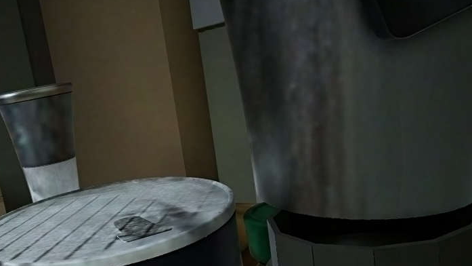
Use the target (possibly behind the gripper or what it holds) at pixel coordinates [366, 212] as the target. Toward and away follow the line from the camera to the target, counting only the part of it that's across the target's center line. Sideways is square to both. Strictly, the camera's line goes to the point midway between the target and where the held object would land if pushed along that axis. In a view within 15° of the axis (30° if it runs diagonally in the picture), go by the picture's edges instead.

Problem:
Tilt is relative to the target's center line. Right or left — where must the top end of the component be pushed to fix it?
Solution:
It must be pushed to the left.
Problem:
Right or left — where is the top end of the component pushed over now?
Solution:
It is pushed over to the right.
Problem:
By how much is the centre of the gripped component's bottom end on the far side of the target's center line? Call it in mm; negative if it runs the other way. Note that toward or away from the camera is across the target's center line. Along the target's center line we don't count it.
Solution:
8.0
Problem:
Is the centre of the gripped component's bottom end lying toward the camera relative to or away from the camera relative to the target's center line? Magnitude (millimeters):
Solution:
away, 8.0 mm
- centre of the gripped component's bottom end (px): (359, 188)
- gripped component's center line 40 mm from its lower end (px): (359, 13)
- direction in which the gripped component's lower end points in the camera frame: [0.11, 0.96, 0.24]
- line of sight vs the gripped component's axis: 75.1°
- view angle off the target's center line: 71.6°
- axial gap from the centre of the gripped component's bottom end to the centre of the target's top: 3.4 mm
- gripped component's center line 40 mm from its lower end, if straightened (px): (345, 15)
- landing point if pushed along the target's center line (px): (360, 202)
